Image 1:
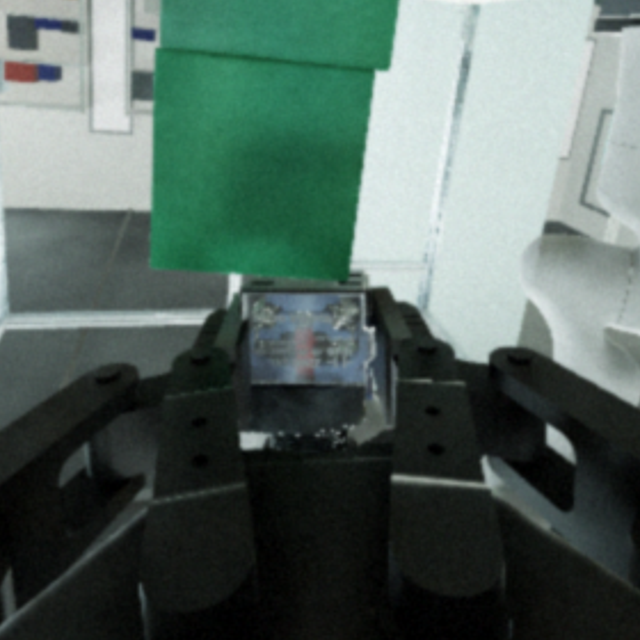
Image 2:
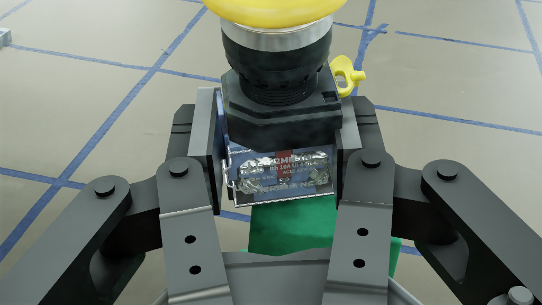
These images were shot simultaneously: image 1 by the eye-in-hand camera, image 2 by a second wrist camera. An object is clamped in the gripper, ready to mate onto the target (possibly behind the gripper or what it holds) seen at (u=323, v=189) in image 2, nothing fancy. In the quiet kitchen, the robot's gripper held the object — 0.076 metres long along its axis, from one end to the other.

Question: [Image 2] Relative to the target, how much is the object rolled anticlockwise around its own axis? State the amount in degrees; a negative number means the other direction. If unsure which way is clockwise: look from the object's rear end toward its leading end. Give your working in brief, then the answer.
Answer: Across its leading end, its midline runs from [225, 177] to [332, 163]
Matched to the target, that would run from [225, 170] to [333, 171]
So it's rolled about 10° anticlockwise
=> 10
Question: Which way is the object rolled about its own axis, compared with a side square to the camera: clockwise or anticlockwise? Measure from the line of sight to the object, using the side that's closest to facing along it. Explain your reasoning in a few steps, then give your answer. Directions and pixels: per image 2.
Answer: Across its leading end, its midline runs from [225, 177] to [332, 163]
Square to the camera, that would run from [225, 172] to [333, 168]
So it's rolled about 7° anticlockwise
=> anticlockwise
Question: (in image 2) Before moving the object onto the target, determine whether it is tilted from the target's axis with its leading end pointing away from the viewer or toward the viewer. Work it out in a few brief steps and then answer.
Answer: If it were straight, the object would be seen about 56° from end-on
It's seen about 42° from end-on
Its rear end leans 56 - 42 = 14° toward the viewer, so its leading end points away from the viewer
=> away
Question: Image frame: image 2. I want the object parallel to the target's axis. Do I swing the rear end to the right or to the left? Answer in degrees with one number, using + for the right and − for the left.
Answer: 5
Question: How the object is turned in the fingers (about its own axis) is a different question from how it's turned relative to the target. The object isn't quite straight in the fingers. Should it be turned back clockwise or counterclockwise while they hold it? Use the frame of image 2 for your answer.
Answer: It should be turned back clockwise, 7 degrees.
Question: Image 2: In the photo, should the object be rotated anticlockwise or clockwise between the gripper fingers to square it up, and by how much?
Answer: It should be rotated 7° clockwise between the fingers.
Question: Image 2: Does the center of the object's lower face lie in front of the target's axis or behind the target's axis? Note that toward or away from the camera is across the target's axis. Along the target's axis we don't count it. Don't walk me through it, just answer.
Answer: in front
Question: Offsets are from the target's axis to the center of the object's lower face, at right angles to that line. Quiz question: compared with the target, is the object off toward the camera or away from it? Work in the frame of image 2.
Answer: Toward it
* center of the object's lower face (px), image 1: [308, 279]
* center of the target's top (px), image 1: [255, 238]
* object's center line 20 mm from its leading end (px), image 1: [309, 350]
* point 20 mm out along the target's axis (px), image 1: [250, 302]
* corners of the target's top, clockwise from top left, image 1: [186, 205], [330, 216], [349, 283], [147, 269]
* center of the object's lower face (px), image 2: [279, 170]
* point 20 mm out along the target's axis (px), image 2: [331, 139]
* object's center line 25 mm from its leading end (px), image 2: [277, 114]
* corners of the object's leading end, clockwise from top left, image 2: [221, 148], [324, 135], [341, 194], [229, 209]
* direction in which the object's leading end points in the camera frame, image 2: [0.03, 0.69, 0.73]
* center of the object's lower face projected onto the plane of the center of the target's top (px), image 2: [277, 193]
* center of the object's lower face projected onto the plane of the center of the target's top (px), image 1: [311, 248]
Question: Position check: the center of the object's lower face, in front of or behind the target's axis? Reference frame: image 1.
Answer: in front
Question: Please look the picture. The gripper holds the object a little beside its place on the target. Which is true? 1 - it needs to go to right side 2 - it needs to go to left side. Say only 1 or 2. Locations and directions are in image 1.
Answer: 2
